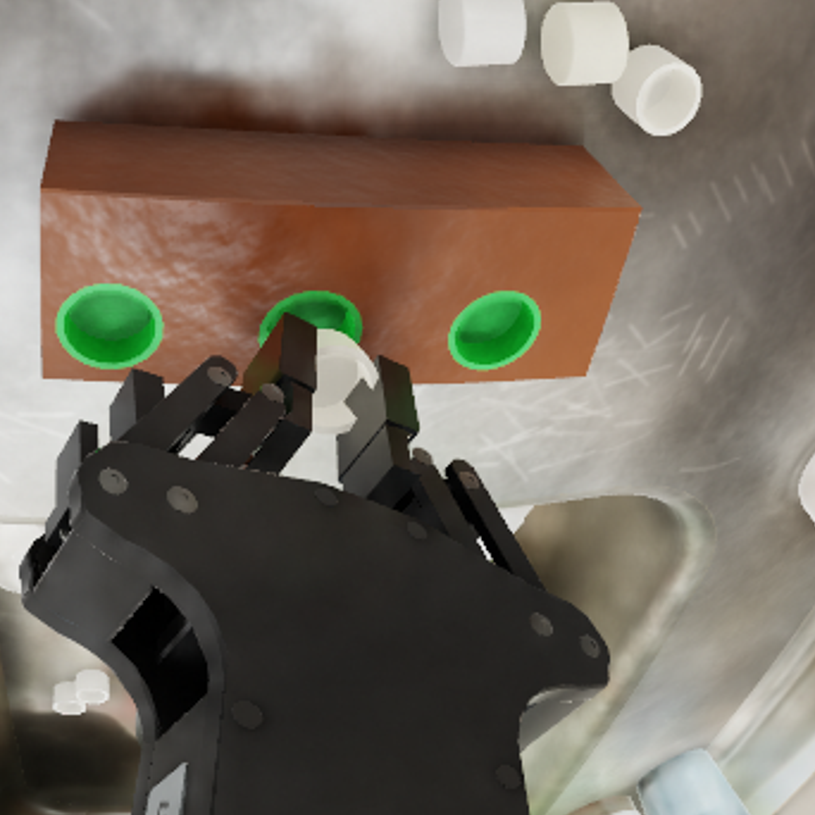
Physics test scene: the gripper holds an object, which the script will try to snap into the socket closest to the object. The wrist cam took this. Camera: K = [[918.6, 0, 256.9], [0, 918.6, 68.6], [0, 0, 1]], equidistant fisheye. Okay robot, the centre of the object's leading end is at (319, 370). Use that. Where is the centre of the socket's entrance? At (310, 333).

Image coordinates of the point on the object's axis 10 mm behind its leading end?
(329, 384)
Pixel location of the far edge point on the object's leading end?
(332, 409)
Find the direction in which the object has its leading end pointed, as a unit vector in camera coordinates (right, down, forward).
[-0.12, 0.03, 0.99]
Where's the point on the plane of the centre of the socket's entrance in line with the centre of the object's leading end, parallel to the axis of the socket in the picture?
(312, 345)
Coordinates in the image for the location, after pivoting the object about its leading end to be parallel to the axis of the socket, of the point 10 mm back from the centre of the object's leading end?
(328, 401)
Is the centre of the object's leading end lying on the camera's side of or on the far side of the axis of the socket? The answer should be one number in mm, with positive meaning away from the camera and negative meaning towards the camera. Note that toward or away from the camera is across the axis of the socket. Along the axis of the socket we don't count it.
3
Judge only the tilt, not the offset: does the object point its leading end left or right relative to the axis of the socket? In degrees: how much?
6° left
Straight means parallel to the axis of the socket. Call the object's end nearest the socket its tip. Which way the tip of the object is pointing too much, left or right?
It points too much to the left.
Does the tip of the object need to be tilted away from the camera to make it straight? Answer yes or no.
no
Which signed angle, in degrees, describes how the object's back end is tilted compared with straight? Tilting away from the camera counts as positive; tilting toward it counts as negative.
-21°
